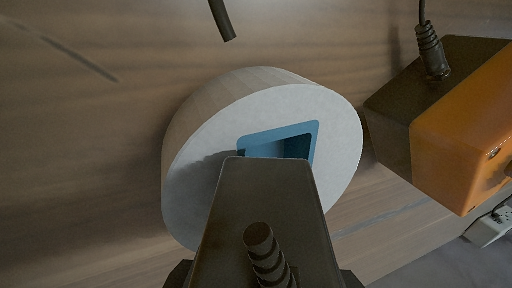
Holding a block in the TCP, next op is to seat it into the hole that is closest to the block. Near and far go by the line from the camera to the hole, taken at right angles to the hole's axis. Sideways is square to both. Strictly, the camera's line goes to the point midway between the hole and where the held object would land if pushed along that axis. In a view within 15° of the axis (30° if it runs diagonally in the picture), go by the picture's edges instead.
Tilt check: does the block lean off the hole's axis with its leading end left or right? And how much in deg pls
right, 23°
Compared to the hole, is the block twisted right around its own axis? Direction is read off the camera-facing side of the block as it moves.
yes
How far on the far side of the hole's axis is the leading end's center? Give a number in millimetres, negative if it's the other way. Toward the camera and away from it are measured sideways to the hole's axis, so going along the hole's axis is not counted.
-7.2
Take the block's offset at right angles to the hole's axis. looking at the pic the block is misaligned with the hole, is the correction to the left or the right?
to the right
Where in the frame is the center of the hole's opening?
(277, 190)
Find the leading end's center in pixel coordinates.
(264, 207)
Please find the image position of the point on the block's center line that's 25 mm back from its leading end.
(263, 274)
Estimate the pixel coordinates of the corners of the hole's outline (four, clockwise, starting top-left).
(244, 148), (312, 131), (299, 217), (250, 236)
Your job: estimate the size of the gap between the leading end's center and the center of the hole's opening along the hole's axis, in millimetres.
9.2 mm
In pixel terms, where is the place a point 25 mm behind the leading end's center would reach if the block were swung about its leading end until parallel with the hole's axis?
(295, 267)
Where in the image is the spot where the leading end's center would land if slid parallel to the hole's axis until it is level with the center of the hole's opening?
(256, 192)
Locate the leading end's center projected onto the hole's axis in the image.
(287, 204)
